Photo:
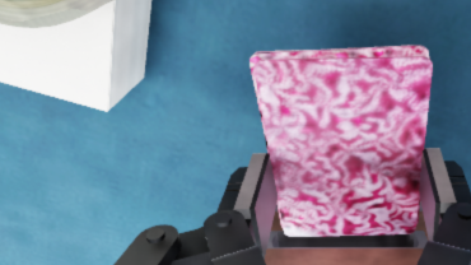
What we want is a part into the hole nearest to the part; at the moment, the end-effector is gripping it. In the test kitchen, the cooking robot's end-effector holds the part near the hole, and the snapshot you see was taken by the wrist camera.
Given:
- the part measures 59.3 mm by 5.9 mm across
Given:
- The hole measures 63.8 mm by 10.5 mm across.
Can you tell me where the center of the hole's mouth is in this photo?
x=345, y=239
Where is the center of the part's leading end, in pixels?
x=350, y=230
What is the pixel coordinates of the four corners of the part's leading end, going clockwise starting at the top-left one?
x=288, y=227, x=412, y=223, x=413, y=234, x=287, y=237
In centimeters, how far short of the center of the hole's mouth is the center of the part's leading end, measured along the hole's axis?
0.19 cm
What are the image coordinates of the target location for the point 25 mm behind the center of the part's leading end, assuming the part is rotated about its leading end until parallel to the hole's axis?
x=349, y=183
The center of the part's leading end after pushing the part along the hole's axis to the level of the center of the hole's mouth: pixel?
x=350, y=234
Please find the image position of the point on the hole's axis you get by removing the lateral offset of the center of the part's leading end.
x=344, y=236
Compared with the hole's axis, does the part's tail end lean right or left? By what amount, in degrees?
1° left
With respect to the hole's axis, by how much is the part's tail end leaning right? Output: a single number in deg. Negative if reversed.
-1
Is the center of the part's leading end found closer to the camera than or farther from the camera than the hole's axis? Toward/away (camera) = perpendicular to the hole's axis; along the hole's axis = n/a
farther
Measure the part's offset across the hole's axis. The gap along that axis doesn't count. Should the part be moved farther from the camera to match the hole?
No
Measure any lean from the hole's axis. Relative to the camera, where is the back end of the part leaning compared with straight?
Toward the camera
